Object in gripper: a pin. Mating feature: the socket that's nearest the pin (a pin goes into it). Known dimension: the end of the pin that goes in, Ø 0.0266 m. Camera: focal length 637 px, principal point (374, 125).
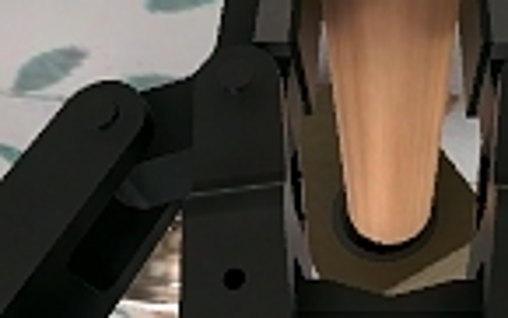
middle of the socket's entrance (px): (384, 212)
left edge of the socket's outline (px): (339, 216)
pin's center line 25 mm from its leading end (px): (389, 168)
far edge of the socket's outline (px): (380, 173)
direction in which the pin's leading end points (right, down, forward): [0.02, 0.54, 0.84]
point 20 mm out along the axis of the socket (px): (381, 182)
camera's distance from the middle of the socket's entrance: 21.0 cm
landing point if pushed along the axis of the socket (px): (389, 211)
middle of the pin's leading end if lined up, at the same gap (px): (383, 206)

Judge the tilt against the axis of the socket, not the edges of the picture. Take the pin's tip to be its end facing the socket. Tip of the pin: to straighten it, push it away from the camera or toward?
Toward

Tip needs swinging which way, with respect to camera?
Toward the camera.

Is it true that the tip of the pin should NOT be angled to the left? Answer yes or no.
yes

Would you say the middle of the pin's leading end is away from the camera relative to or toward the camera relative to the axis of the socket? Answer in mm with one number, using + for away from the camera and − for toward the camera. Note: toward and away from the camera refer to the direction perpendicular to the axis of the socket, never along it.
0.0
